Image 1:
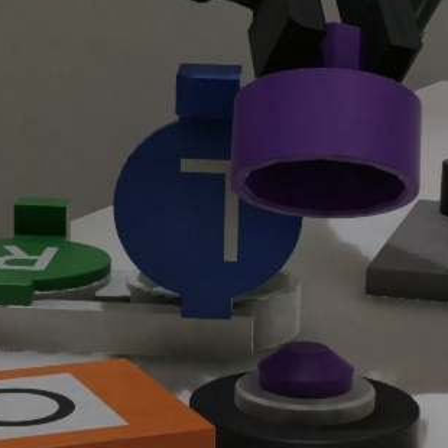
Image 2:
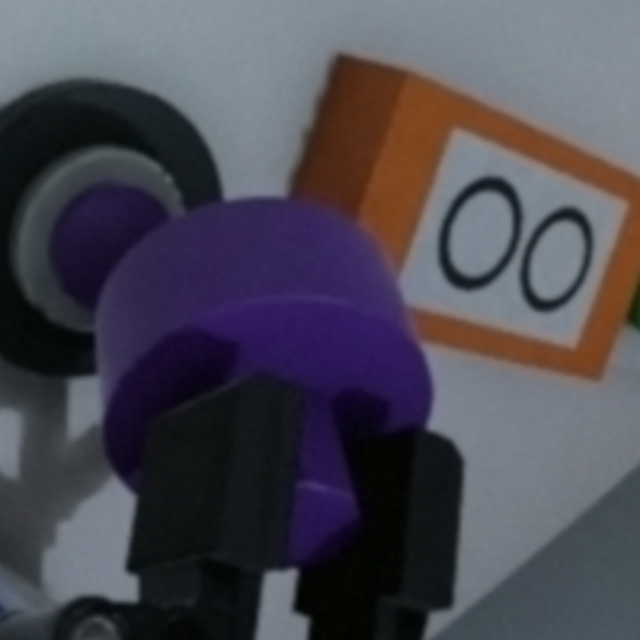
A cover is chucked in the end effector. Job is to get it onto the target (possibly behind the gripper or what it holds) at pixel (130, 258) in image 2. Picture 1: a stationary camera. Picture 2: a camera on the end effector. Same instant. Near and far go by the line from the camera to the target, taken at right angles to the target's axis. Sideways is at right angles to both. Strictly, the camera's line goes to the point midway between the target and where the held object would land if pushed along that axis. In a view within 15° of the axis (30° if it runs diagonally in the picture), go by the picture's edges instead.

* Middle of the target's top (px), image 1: (306, 347)
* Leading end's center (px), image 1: (324, 189)
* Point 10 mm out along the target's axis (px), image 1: (308, 300)
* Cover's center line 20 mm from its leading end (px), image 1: (328, 95)
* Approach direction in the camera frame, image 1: [-0.03, 0.96, 0.27]
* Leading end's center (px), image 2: (248, 320)
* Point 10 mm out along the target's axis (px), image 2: (163, 278)
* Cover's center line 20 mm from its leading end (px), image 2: (273, 439)
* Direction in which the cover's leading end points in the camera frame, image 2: [-0.11, -0.63, 0.77]
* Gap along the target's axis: 33.3 mm
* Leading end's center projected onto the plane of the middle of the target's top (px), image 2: (125, 245)
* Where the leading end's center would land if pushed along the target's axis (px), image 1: (317, 348)
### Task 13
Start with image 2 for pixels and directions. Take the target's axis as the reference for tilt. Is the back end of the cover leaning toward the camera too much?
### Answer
Yes
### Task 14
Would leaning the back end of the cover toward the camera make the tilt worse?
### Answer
Yes
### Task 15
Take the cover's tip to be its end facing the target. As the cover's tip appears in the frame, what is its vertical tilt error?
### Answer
Tip tilted up
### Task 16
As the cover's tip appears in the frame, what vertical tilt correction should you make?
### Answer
Tip tilted down
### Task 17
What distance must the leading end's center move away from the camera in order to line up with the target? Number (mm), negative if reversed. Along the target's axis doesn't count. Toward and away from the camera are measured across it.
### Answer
2.0
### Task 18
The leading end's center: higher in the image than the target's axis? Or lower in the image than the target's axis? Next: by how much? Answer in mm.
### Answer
Higher, 1.2 mm
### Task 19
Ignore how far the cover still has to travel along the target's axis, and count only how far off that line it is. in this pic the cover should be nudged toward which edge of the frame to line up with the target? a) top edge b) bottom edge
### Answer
b
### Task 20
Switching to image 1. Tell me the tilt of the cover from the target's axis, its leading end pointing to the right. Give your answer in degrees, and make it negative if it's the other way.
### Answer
0
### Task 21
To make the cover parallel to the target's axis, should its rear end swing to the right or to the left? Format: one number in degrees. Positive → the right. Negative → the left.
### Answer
0
